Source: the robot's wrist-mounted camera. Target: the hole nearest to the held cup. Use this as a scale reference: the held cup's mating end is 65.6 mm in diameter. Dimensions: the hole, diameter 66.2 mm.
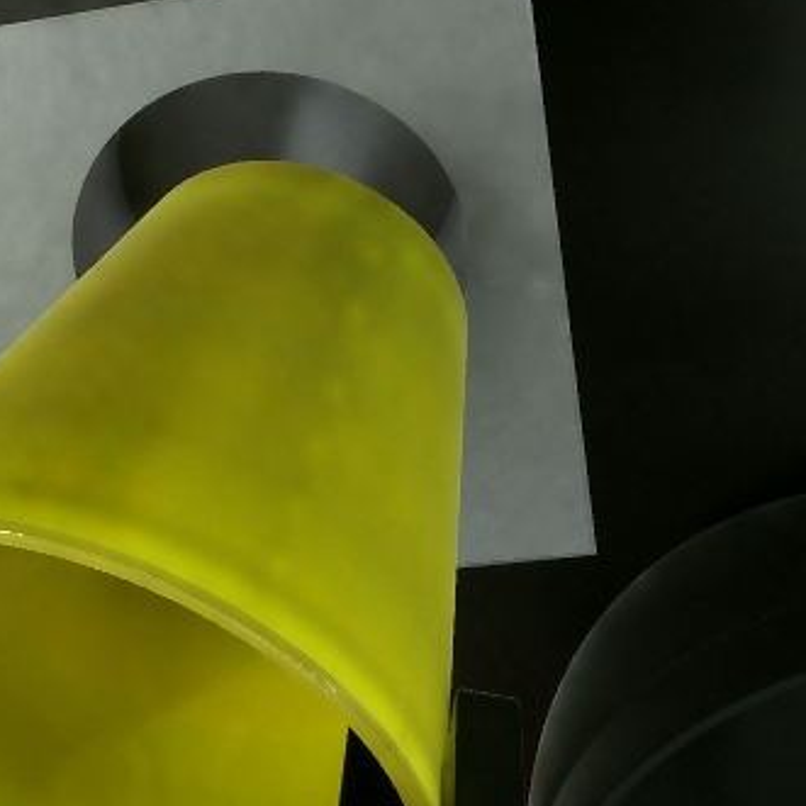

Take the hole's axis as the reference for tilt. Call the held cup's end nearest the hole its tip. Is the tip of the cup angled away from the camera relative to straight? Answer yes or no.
no
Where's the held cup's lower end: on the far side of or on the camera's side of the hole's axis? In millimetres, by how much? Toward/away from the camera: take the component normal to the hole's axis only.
1.8 mm to the far side
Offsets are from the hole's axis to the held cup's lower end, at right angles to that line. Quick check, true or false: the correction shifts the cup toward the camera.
True
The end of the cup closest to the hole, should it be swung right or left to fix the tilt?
It should be swung left.
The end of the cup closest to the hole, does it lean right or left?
It leans right.
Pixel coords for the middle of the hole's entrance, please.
[268, 259]
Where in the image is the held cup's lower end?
[299, 298]
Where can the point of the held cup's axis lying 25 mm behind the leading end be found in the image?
[250, 406]
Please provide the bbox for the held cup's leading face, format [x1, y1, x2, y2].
[142, 156, 468, 424]
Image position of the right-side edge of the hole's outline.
[465, 291]
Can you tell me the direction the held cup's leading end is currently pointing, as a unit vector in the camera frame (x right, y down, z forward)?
[0.28, -0.54, 0.79]
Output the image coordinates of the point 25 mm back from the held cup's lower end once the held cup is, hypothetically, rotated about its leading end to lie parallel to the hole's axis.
[287, 386]
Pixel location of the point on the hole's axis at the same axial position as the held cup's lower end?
[264, 283]
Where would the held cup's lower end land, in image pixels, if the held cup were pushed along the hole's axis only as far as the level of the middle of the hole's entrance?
[302, 274]
